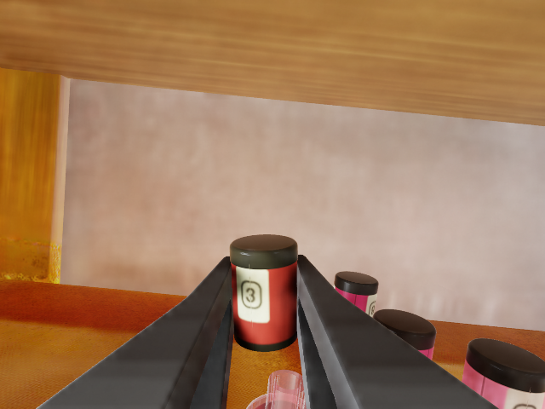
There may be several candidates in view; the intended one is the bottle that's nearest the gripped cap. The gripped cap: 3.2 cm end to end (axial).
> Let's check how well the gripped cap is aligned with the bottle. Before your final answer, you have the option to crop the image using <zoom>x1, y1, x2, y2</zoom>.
<zoom>140, 179, 370, 409</zoom>
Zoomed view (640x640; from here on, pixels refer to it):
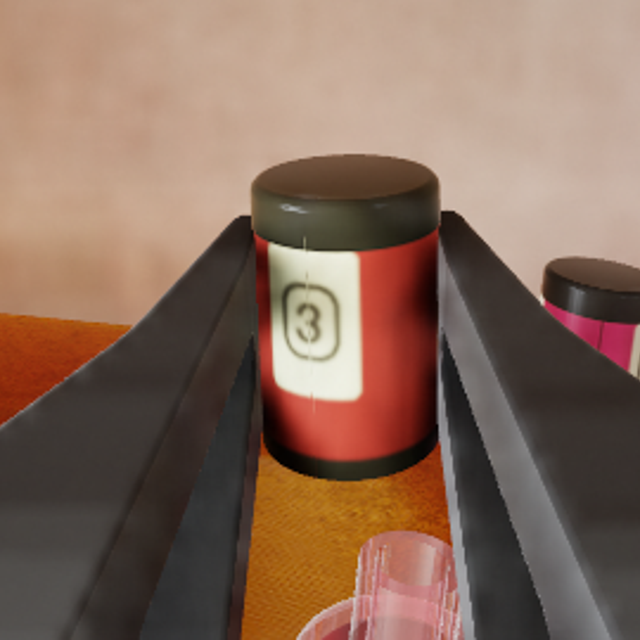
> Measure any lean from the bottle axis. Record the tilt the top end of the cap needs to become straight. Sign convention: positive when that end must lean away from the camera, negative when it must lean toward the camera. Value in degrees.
4°
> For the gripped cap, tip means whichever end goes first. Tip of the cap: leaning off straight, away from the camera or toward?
Away
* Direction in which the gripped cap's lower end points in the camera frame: [0.02, 0.99, 0.16]
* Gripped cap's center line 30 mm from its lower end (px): (345, 190)
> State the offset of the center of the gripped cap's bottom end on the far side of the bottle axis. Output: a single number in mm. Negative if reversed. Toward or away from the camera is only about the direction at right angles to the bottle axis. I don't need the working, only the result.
1
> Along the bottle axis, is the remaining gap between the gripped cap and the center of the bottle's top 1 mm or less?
No
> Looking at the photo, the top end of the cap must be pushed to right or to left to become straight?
right
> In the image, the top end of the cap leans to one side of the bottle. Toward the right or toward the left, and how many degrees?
Toward the left, 7°
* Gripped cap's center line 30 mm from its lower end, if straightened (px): (379, 187)
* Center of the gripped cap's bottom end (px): (351, 428)
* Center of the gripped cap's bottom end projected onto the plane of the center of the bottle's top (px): (338, 547)
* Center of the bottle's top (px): (412, 562)
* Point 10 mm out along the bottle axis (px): (421, 484)
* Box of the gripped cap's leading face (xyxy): [262, 385, 441, 481]
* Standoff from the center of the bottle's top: 15 mm
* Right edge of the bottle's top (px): (466, 570)
